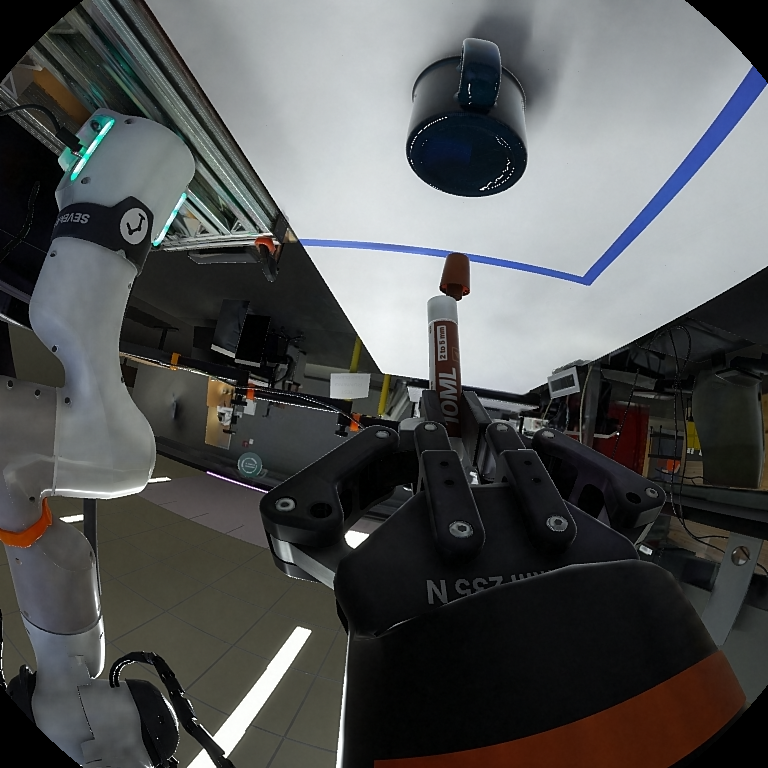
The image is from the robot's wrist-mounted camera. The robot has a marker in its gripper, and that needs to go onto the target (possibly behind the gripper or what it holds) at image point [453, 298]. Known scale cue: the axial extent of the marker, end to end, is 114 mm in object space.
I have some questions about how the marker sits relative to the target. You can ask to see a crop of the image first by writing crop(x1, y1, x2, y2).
crop(410, 280, 510, 380)
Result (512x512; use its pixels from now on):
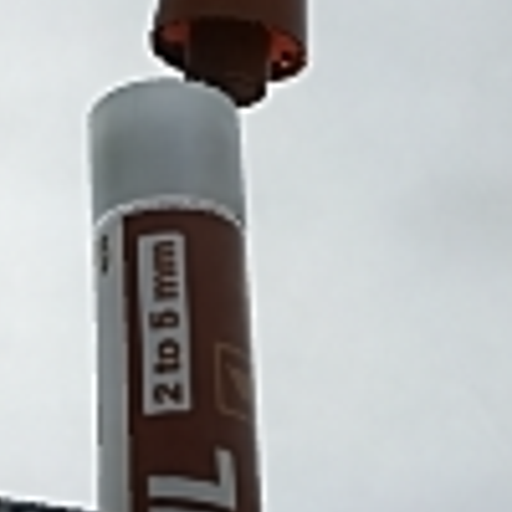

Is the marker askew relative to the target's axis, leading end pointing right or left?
left

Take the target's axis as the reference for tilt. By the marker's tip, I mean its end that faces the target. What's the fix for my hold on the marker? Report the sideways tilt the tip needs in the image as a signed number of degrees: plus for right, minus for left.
8.9°

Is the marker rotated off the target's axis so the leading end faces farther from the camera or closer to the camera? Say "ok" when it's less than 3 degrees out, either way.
farther

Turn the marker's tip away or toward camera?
toward

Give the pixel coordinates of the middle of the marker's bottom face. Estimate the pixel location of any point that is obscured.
[163, 118]

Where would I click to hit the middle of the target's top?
[224, 93]

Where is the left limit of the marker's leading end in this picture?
[87, 119]

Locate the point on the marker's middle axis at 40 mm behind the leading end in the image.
[177, 434]

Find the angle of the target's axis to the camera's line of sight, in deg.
66.1 degrees

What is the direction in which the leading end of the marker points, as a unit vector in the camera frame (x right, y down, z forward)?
[0.03, -0.95, 0.32]

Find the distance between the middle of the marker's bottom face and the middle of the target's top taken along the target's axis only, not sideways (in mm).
3.9 mm

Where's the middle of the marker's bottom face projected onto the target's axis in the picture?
[220, 123]

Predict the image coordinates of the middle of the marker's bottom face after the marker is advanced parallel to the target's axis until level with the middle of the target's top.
[166, 88]
